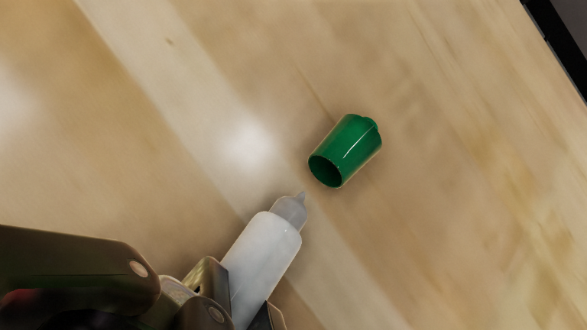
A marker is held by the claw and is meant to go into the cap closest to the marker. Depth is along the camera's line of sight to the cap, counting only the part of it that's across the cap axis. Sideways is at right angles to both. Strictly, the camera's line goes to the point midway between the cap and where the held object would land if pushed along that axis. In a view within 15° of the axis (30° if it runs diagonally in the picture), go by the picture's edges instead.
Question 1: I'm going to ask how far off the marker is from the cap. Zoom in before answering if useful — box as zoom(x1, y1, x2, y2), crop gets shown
zoom(160, 120, 370, 330)
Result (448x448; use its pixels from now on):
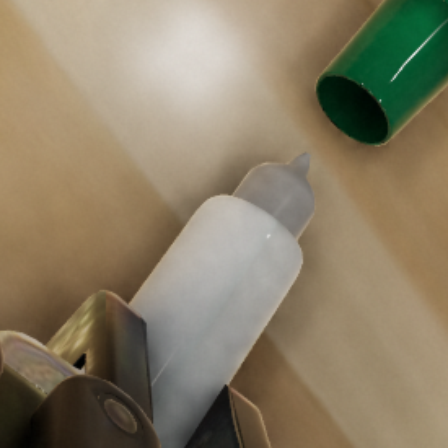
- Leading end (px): [307, 154]
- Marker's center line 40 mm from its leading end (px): [160, 370]
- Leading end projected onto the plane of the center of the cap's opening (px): [347, 112]
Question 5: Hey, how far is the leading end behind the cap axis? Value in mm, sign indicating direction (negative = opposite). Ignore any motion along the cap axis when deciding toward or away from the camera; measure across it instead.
+1.7
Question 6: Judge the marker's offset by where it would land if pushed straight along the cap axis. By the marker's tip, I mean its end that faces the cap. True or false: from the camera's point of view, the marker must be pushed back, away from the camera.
False
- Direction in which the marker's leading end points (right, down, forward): [0.51, -0.71, 0.48]
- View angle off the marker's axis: 63 deg
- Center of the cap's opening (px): [352, 109]
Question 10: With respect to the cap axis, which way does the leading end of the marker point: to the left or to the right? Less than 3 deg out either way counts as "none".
Left
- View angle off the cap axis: 58 deg
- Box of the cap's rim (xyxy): [318, 75, 387, 143]
